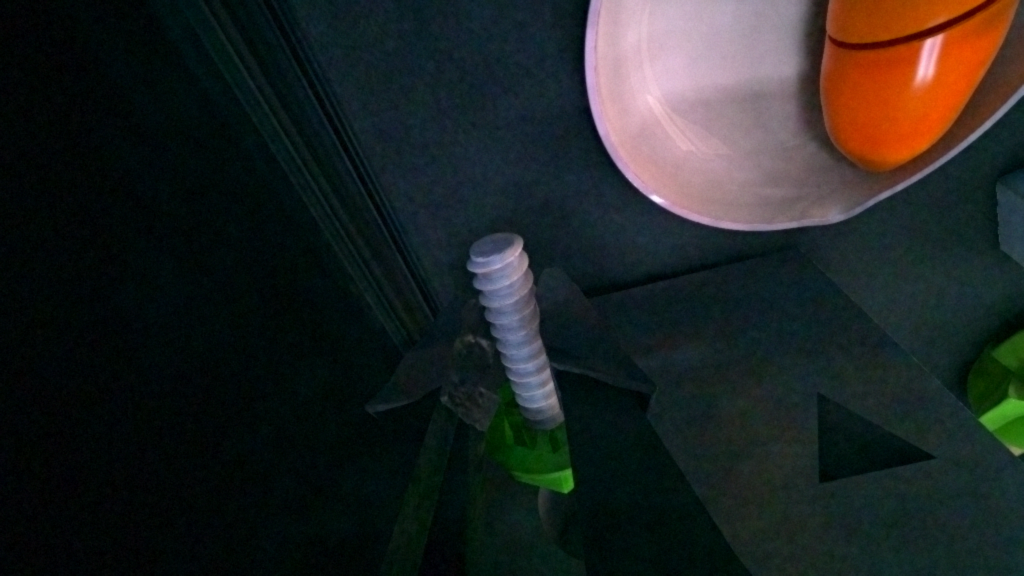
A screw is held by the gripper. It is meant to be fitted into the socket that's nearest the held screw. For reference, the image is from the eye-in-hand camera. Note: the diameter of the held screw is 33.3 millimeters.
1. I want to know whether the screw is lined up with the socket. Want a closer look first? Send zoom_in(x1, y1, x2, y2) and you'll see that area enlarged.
zoom_in(340, 96, 820, 576)
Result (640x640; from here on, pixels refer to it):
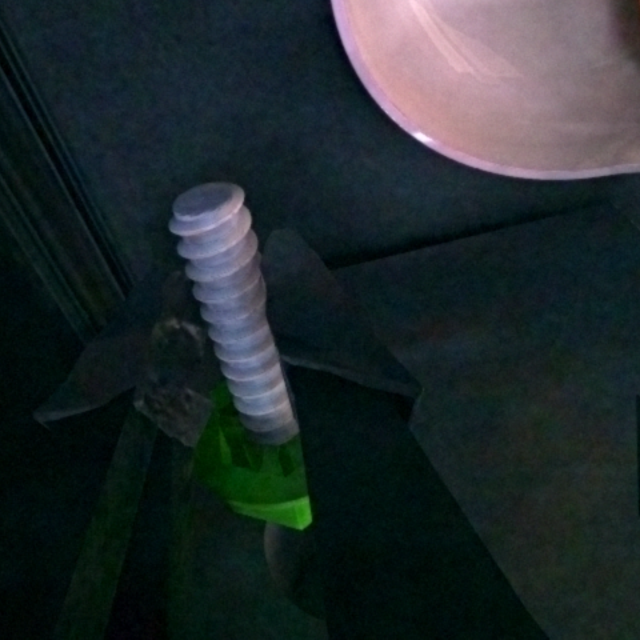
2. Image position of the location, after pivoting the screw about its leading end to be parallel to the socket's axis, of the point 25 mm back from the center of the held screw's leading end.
(264, 385)
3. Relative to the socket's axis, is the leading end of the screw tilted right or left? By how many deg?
1° right
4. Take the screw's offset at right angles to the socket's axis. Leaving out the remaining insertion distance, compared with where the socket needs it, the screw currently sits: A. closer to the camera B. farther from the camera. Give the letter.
B
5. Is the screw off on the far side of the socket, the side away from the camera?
Yes
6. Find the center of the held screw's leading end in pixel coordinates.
(290, 467)
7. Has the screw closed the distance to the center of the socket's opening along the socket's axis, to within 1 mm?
no
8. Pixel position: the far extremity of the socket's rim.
(323, 464)
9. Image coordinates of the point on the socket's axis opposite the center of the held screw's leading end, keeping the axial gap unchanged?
(329, 468)
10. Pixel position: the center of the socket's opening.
(345, 535)
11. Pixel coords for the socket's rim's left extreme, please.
(265, 555)
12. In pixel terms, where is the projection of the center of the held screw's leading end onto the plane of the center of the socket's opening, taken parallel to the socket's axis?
(310, 534)
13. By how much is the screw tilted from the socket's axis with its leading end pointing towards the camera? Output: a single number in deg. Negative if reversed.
7
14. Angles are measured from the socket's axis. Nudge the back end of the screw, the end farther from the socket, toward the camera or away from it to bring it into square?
Toward the camera
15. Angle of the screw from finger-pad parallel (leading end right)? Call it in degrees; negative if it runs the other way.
1
